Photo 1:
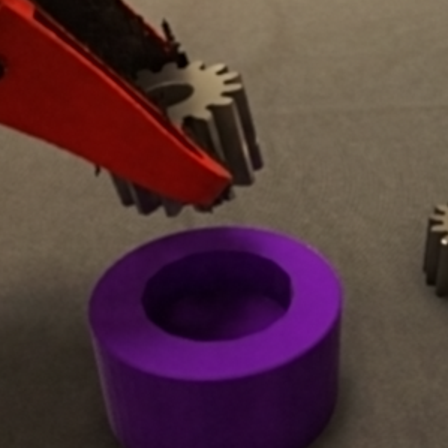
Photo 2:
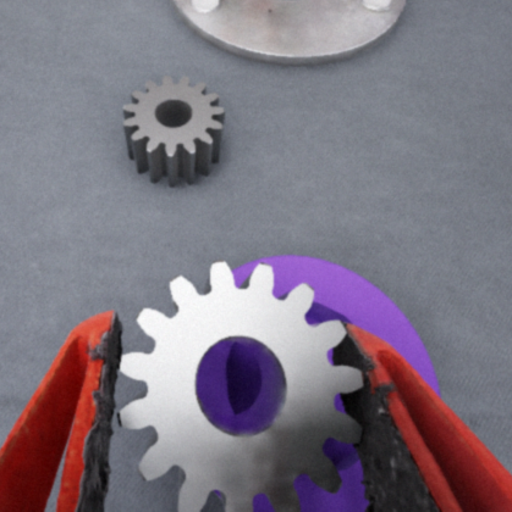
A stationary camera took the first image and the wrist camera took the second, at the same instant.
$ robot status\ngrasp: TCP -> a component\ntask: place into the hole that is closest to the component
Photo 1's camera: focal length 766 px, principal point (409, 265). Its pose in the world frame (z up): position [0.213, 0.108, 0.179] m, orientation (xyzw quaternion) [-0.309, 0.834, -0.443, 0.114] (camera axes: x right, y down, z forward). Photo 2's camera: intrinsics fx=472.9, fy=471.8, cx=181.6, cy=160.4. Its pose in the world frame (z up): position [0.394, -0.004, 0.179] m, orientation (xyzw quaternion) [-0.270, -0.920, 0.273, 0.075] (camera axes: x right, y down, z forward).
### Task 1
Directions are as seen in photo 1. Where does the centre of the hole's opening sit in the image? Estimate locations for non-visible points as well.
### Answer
(219, 292)
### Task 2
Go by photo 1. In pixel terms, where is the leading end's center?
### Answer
(191, 174)
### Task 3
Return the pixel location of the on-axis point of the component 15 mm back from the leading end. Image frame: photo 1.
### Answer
(176, 129)
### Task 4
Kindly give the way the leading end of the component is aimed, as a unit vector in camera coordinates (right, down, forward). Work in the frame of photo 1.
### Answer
[0.09, 0.77, 0.64]
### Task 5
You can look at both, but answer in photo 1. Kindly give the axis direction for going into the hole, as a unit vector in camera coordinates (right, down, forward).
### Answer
[-0.08, 0.81, 0.58]
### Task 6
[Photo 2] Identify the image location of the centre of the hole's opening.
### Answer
(305, 379)
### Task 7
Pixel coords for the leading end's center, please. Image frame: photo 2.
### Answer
(227, 377)
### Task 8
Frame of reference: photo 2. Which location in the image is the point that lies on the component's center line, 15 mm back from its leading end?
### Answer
(234, 380)
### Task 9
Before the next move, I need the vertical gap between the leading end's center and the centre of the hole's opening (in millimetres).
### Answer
26.3
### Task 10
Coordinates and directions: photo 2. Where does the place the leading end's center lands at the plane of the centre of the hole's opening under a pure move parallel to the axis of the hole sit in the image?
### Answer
(220, 392)
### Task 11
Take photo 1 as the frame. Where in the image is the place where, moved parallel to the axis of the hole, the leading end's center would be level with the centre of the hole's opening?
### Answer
(197, 249)
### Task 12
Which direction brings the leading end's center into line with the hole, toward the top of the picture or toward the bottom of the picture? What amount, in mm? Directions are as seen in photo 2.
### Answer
3.3 mm up
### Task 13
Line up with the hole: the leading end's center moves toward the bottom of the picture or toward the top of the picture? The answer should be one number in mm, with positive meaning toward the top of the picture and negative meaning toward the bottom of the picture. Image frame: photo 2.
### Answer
3.3
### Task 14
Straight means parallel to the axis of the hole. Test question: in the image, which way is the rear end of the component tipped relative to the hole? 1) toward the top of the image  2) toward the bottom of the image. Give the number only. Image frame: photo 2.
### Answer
2
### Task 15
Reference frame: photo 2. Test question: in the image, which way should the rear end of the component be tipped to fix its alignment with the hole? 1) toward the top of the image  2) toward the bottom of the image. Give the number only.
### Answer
1
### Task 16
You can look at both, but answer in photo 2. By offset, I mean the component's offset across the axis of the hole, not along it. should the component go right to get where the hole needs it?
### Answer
yes
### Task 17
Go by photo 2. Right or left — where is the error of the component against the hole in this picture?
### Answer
Left
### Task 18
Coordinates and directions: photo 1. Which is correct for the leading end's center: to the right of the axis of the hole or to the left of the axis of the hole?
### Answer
left
